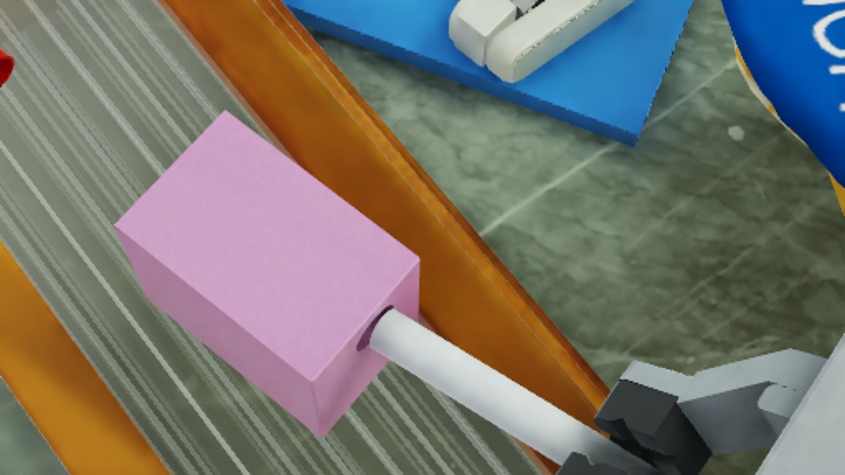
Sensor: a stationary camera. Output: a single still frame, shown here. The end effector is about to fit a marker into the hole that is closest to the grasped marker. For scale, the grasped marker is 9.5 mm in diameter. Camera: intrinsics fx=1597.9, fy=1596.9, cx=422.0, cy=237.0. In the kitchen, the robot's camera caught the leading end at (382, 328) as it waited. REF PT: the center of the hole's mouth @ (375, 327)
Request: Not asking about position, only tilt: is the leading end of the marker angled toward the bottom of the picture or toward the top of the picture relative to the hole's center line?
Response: Down
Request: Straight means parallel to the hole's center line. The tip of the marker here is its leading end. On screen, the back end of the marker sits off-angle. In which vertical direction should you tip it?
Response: Down
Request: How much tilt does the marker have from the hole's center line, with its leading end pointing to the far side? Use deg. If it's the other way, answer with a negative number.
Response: 7
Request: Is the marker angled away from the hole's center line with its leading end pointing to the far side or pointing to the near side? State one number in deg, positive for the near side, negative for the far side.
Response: -7
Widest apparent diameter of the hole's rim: 58 px
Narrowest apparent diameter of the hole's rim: 13 px
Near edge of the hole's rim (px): (369, 323)
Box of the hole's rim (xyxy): [356, 304, 393, 351]
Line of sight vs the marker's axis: 71°
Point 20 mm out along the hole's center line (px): (448, 384)
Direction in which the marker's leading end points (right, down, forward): [-0.81, -0.48, 0.33]
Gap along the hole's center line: 2 mm
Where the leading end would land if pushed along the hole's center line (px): (376, 323)
